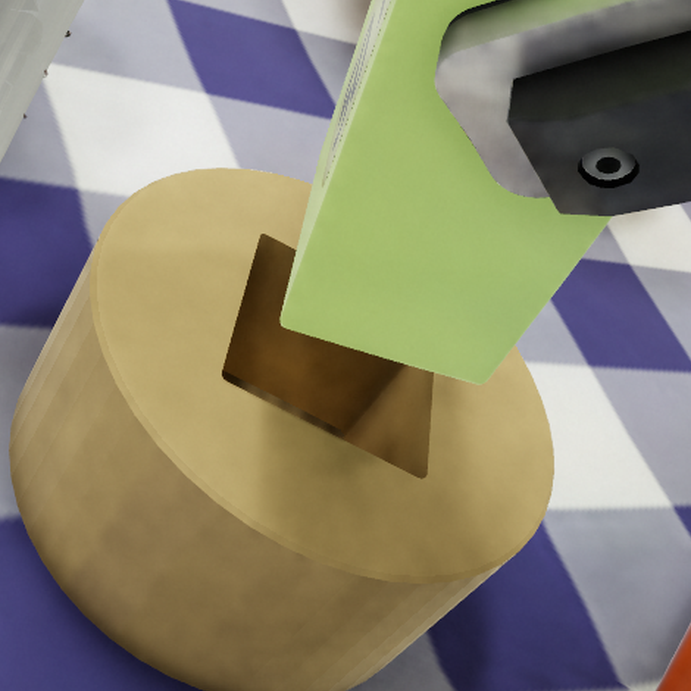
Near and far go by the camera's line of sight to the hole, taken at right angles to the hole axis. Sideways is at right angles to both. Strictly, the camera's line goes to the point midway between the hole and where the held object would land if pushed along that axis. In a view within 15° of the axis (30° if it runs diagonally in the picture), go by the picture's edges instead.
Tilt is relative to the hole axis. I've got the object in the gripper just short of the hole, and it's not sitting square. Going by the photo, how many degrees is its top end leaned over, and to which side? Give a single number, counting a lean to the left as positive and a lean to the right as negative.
6°
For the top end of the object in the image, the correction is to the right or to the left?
right
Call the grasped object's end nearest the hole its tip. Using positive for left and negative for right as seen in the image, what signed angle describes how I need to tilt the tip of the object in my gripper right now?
6°
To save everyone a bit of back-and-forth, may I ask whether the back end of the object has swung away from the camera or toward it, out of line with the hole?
Toward
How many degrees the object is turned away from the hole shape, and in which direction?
3° counterclockwise
